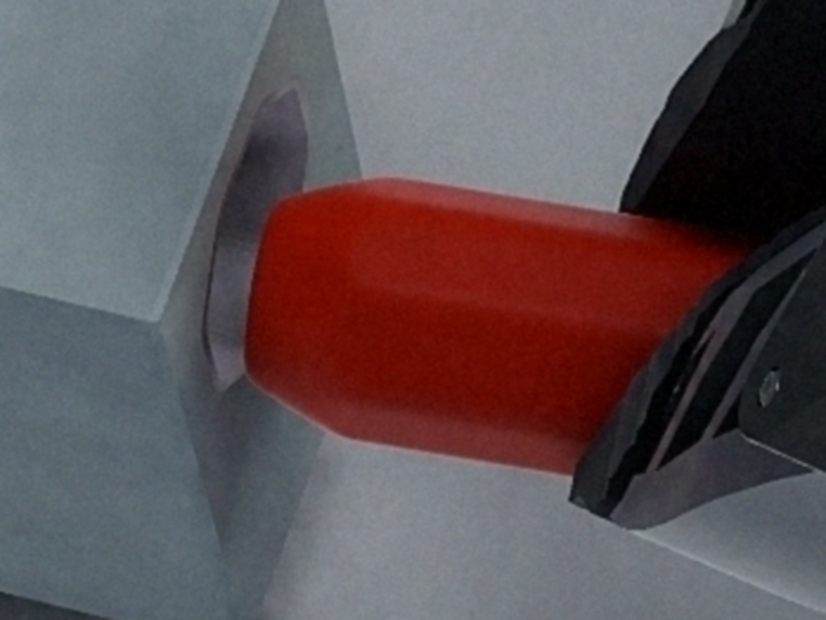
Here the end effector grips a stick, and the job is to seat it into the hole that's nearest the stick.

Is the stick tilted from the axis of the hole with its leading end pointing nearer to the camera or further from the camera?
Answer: Nearer
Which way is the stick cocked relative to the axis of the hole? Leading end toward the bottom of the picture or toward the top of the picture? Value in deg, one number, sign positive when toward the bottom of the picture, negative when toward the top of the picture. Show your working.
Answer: Leading end at (260, 289)
20 mm back along its center line: (534, 335)
If it were straight, that would be at (525, 352)
The difference has a component of 19.1 px toward the top of the picture
At about 14.04 px/mm, that's 19.1 / 14.04 = 1.4 mm
Its rear end leans asin(1.4 / 20) = 4° that way, so its leading end points toward the bottom of the picture
Answer: 4
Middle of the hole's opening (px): (258, 233)
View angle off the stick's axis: 83°
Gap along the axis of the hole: 1.7 mm
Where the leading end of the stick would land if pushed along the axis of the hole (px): (238, 284)
